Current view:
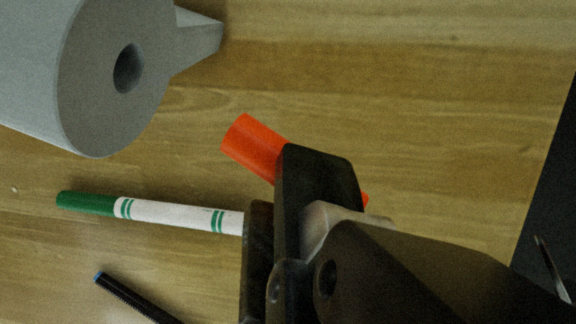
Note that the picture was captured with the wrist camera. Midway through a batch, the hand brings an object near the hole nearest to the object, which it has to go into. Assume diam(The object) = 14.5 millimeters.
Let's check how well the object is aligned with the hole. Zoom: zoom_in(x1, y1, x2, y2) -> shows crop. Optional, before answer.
zoom_in(10, 0, 290, 280)
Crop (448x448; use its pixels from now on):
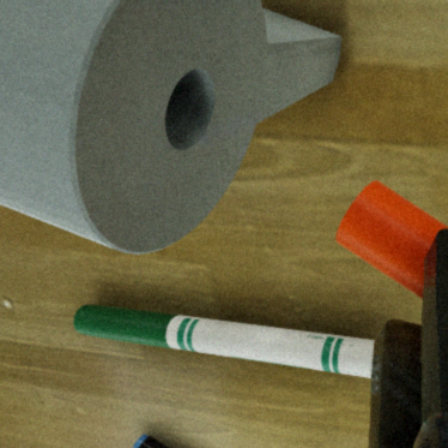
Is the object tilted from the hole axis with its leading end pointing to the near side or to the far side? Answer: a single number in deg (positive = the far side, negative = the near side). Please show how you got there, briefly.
Leading end at (356, 211)
10 mm back along its center line: (399, 238)
If it were straight, that would be at (404, 228)
The difference has a component of 0.1 px to the near side
At about 0.75 px/mm, that's 0.1 / 0.75 = 0.1 mm
Its back end leans asin(0.1 / 10) = 1° that way, so its leading end points to the far side
So: 1
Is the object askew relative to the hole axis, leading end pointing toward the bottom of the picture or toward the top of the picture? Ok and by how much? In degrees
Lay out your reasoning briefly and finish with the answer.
Leading end at (356, 211)
10 mm back along its center line: (399, 238)
If it were straight, that would be at (404, 228)
The difference has a component of 11.1 px toward the bottom of the picture
At about 5.12 px/mm, that's 11.1 / 5.12 = 2.2 mm
Its back end leans asin(2.2 / 10) = 13° that way, so its leading end points toward the top of the picture
So: up, 13°
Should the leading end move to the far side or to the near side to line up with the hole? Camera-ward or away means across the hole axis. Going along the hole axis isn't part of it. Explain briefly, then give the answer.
Leading end at (356, 211), hole at (191, 110)
Gap along the axis ≈ 40.2 mm
Pushed straight in, it lands at (171, 140)
Its miss has a component of 8.9 px to the near side
Scale that way ≈ 2.73 px/mm
Offset = 8.9 / 2.73 = 3.3 mm
So: far side
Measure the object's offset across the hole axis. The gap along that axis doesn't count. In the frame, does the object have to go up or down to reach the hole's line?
It has to go up in the frame.
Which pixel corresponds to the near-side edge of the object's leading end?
(347, 208)
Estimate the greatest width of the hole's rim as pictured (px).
83 px
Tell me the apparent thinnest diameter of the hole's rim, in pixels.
45 px
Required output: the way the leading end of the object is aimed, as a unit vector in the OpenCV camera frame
[-0.83, -0.55, 0.05]
